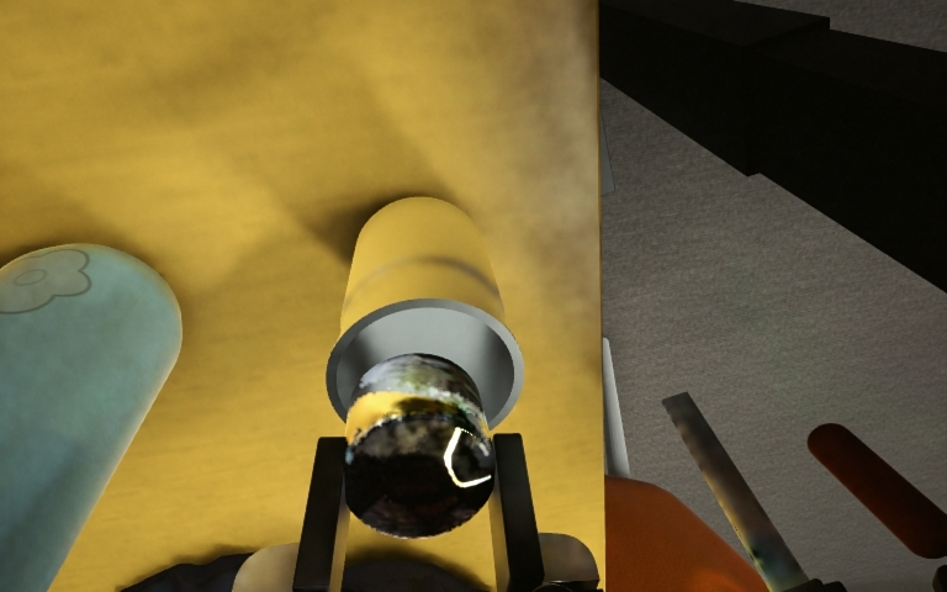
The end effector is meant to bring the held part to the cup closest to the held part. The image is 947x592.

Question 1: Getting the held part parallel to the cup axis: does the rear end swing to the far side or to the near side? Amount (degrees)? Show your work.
If it were straight, the held part would be seen about 43° from end-on
It's seen about 34° from end-on
Its rear end leans 43 - 34 = 9° to the near side, so its leading end points to the far side
Answer: Far side, 9 degrees
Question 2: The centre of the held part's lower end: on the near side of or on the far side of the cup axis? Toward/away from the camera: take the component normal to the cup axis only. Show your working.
Leading end at (415, 410), cup at (426, 380)
Gap along the axis ≈ 7.7 mm
Pushed straight in, it lands at (415, 392)
Its miss has a component of 11.4 px to the far side
Scale that way ≈ 2.61 px/mm
Offset = 11.4 / 2.61 = 4.4 mm
Answer: Far side
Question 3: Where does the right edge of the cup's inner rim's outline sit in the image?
(514, 375)
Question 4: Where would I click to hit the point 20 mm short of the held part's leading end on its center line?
(418, 455)
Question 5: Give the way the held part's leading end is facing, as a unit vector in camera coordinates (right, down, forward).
[-0.13, -0.39, 0.91]
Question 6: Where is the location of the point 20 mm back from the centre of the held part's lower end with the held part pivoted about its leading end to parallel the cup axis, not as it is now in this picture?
(416, 464)
